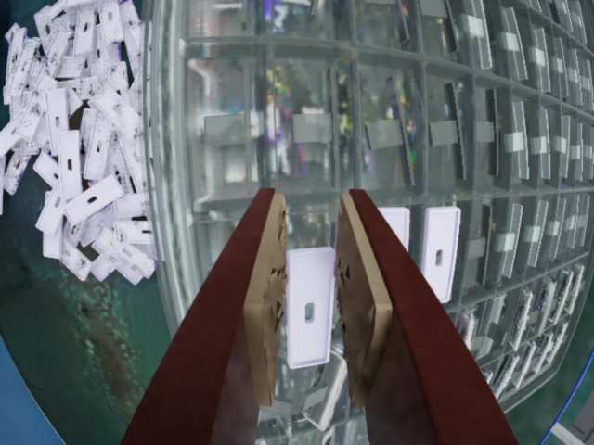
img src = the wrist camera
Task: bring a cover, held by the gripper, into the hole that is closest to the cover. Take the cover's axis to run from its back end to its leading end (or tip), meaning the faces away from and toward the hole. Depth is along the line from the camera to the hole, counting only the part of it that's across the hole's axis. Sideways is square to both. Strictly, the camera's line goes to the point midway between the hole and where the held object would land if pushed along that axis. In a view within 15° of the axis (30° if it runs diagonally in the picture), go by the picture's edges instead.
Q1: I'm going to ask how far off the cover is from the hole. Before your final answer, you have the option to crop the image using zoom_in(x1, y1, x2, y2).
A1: zoom_in(140, 90, 470, 420)
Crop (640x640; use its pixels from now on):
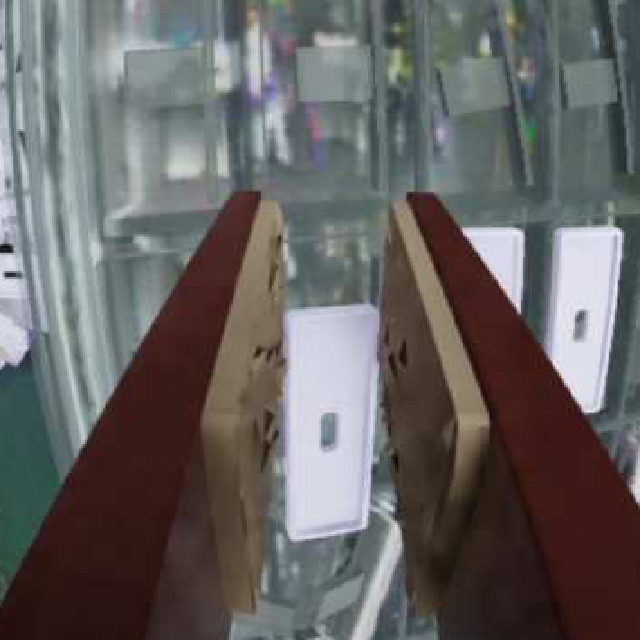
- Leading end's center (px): [326, 426]
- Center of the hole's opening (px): [349, 377]
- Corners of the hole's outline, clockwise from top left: [269, 244], [419, 231], [410, 477], [284, 503]
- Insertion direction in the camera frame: [-0.26, -0.23, 0.94]
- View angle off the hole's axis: 32°
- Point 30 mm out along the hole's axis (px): [443, 494]
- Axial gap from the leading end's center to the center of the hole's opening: 4.8 mm
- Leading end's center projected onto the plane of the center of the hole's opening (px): [316, 411]

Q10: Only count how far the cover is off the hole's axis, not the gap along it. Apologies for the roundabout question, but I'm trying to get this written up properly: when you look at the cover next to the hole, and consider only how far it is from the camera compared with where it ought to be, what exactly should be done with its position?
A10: Move it closer to the camera

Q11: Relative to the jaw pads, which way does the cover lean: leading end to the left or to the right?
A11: Left

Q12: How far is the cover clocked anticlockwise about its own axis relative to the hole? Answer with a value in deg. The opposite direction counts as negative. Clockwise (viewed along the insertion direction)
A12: -2

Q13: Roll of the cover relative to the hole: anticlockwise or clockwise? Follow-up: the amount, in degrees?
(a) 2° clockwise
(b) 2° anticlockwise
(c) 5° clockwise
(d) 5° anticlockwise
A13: a

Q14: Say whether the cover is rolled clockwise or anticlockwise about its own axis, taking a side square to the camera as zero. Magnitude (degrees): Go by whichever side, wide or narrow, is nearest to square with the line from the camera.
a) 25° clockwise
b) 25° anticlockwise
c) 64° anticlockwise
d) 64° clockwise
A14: a

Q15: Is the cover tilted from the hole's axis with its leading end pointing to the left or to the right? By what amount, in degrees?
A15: 1° right
